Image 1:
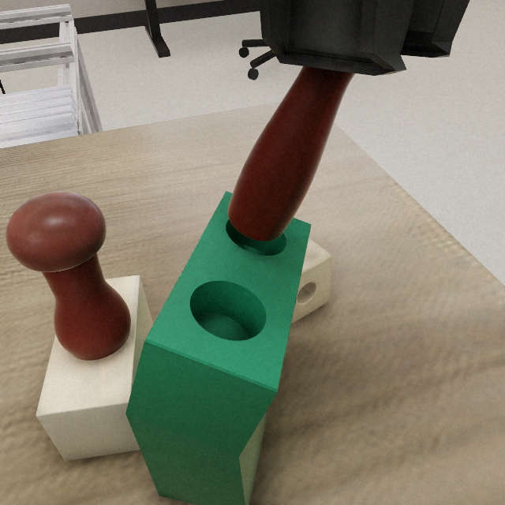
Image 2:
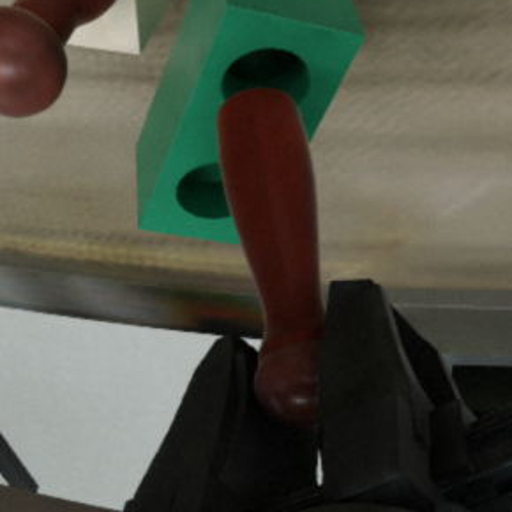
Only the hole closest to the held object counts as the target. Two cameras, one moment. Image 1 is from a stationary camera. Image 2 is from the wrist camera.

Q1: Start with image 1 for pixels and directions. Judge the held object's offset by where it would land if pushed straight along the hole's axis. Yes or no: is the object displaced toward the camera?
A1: Yes
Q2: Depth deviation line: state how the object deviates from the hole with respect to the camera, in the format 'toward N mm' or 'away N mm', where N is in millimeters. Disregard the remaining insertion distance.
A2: toward 3.3 mm
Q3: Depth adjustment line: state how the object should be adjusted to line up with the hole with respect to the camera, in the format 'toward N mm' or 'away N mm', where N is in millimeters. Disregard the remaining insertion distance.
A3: away 3.3 mm
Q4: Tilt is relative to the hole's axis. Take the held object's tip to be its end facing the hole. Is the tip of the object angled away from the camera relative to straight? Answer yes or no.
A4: yes
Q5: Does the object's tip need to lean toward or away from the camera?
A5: It needs to lean toward the camera.
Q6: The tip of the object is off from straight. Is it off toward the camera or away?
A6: away
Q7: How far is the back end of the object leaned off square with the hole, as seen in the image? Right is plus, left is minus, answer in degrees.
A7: 4°
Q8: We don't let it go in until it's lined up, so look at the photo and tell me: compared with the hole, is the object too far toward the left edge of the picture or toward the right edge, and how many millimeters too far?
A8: Toward the left edge, 1.9 mm
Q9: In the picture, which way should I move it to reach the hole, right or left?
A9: right
